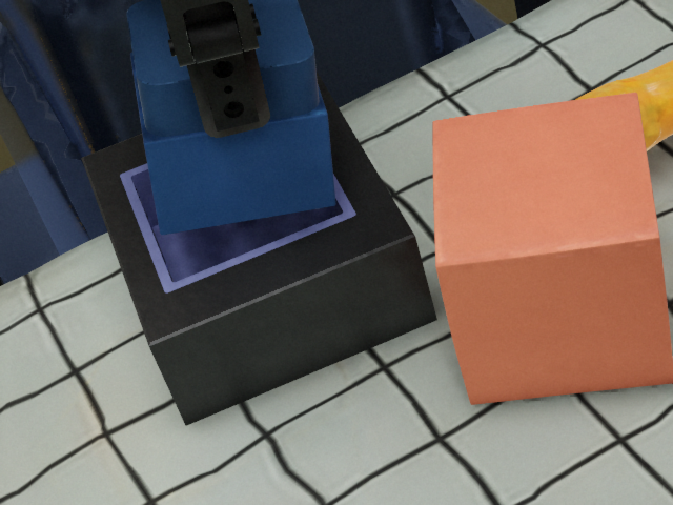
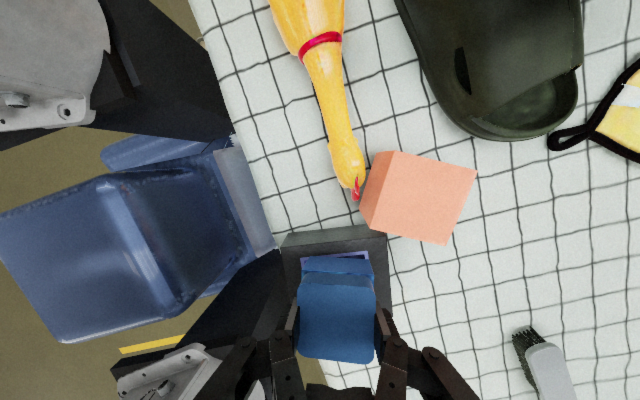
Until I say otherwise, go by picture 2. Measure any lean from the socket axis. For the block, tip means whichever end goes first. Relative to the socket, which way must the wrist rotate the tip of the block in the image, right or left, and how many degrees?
Left, 4 degrees
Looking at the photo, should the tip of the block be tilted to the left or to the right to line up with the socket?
To the left.
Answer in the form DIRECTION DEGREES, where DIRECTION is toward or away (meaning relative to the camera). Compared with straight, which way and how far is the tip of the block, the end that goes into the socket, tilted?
away 10
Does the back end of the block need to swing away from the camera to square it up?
Yes
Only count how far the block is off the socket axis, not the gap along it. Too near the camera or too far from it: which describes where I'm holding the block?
Too near the camera.
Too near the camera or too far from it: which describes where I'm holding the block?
Too near the camera.
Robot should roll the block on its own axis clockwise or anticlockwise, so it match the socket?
anticlockwise
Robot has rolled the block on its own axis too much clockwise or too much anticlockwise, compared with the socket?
clockwise
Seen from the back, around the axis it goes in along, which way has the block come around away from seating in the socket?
Clockwise
